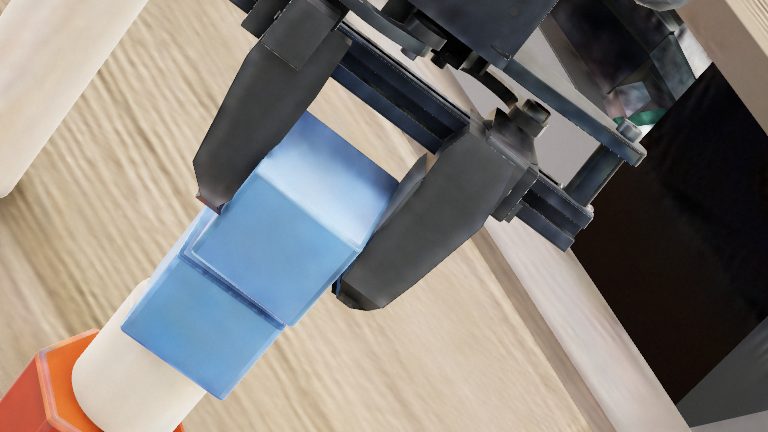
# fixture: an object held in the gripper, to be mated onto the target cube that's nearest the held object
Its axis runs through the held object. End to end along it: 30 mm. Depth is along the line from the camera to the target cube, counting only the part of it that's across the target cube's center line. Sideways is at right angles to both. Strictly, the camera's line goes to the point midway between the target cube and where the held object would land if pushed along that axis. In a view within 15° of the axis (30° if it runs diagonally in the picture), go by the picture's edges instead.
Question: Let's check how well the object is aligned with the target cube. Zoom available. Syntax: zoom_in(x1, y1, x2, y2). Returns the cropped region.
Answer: zoom_in(80, 122, 390, 432)
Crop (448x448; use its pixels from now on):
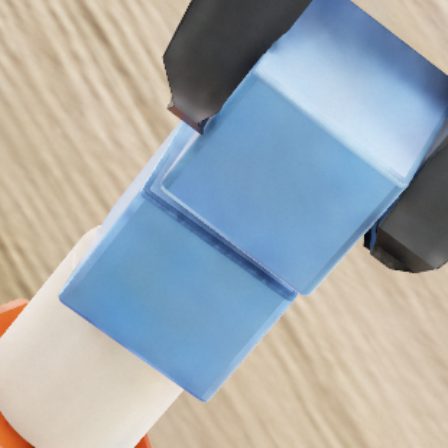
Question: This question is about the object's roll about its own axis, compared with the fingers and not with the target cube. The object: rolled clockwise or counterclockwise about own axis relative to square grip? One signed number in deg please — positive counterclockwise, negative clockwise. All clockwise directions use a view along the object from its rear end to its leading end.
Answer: -1
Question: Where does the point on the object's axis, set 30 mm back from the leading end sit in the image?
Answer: [362, 79]
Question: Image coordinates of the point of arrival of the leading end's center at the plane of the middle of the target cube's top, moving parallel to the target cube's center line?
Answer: [250, 211]
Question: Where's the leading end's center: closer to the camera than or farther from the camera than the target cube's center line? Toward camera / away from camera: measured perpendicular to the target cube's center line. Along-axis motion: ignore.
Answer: closer
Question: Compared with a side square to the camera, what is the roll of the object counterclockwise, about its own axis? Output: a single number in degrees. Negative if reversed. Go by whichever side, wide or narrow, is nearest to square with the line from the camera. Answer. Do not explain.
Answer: 5
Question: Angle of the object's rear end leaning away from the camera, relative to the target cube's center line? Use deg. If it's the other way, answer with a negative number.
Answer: -2
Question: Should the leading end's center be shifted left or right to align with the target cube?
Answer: left
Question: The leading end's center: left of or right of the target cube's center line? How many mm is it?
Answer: right, 1.9 mm
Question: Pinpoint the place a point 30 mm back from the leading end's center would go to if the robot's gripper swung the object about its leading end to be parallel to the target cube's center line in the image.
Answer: [362, 73]
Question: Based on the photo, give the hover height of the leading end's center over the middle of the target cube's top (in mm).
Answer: 4.2 mm
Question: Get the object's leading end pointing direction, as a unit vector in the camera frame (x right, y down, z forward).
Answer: [-0.53, 0.60, 0.60]
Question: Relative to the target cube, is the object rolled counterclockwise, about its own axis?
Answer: no
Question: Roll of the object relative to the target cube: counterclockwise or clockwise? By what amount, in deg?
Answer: clockwise, 2 deg
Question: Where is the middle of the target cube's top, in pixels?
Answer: [246, 196]
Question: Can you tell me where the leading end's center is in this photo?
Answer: [263, 195]
